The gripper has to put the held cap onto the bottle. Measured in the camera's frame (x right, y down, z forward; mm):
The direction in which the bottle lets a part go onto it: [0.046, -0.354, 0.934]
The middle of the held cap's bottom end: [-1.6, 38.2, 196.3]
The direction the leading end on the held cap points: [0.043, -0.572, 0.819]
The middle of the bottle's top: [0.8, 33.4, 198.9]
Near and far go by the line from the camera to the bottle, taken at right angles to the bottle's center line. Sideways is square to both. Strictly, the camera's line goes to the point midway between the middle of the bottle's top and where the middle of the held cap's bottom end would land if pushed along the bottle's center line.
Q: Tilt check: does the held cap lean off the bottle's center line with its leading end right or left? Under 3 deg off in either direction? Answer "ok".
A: ok
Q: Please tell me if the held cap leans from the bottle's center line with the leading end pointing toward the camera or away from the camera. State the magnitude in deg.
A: Toward, 14 deg
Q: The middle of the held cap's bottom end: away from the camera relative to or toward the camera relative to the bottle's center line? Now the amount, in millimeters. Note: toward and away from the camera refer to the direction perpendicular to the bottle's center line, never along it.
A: Away, 3.7 mm
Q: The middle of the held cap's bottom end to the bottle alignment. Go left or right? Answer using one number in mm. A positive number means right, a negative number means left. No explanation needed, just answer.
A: +2.0
